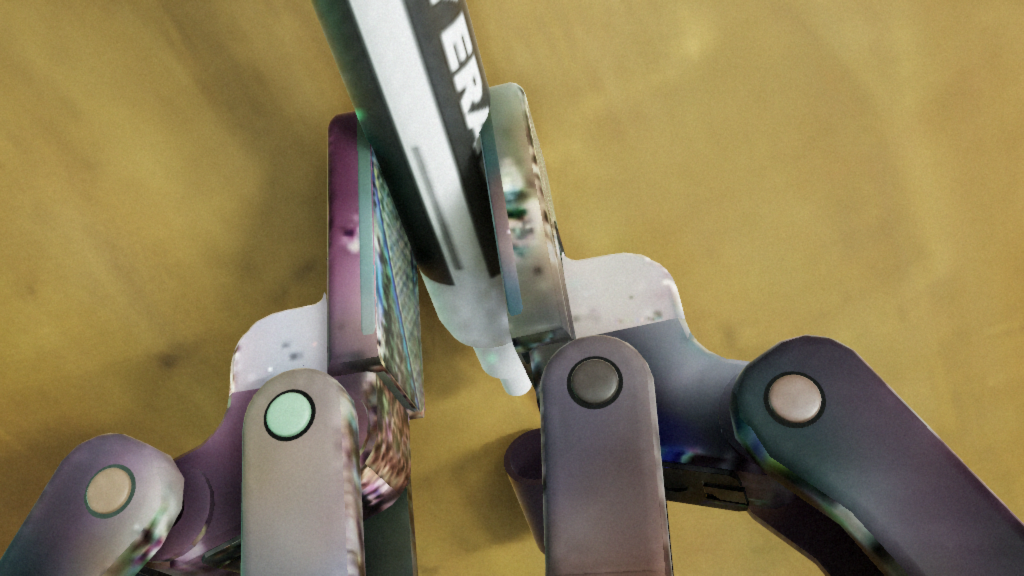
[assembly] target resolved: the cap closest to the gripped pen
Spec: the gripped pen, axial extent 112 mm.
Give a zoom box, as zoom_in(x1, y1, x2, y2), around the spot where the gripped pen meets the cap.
zoom_in(360, 160, 770, 570)
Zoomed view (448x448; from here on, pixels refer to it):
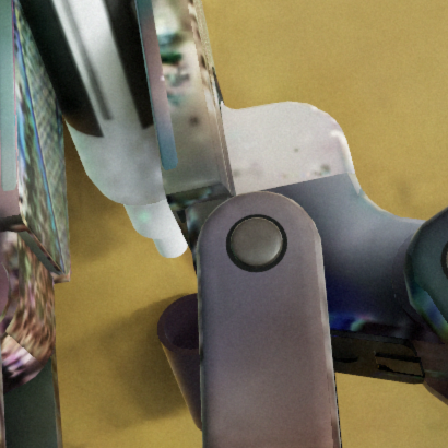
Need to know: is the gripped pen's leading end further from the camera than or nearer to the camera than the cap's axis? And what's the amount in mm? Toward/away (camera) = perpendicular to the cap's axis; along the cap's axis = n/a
3.6 mm nearer
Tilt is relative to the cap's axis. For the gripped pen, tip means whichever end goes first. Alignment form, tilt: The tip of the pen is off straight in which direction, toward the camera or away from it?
The tip is off straight by 9° away from the camera.
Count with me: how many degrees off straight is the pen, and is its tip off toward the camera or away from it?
9 degrees, away from the camera.
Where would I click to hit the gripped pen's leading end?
(172, 245)
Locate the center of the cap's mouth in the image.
(196, 322)
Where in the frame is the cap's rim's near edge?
(203, 346)
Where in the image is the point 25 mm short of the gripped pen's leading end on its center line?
(138, 142)
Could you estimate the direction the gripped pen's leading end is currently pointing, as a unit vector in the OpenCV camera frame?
[0.20, 0.67, 0.72]
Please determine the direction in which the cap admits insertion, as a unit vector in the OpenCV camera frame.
[0.23, 0.77, 0.60]
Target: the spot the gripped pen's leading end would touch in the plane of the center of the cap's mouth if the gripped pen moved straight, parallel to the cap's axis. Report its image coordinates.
(202, 337)
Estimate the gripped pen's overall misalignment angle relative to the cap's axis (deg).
9
